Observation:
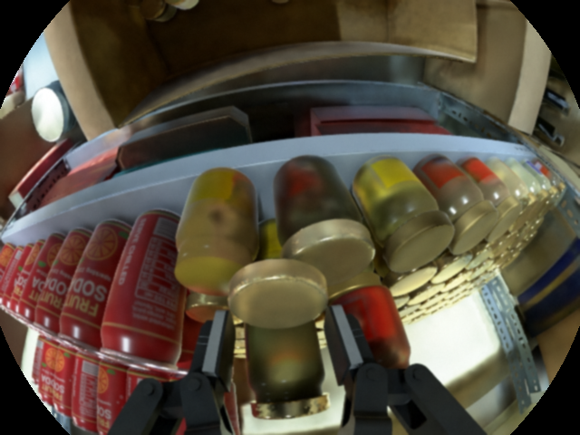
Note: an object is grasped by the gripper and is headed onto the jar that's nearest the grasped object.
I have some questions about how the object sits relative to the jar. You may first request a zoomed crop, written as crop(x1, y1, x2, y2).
crop(150, 95, 490, 435)
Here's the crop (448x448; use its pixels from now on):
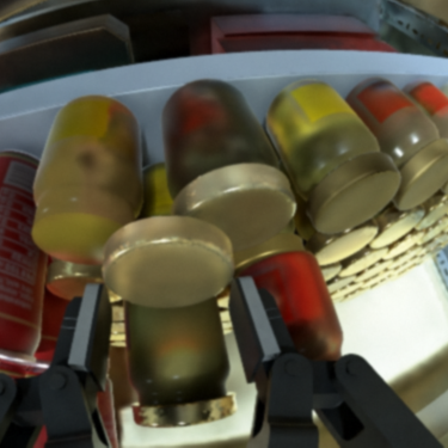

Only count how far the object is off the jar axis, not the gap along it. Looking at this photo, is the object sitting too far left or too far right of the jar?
It's sitting too far right.

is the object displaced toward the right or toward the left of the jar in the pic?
toward the right

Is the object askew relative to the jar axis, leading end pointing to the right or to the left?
right

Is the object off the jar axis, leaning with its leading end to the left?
no

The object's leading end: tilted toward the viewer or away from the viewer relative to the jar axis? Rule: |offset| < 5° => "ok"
away

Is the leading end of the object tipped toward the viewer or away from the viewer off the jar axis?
away
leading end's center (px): x=167, y=259
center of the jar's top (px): x=83, y=243
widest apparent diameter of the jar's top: 105 px
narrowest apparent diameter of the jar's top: 51 px
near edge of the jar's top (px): x=75, y=212
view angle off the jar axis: 62°
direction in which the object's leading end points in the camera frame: [-0.08, -0.57, 0.81]
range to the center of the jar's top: 11.7 cm
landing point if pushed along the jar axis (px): x=166, y=241
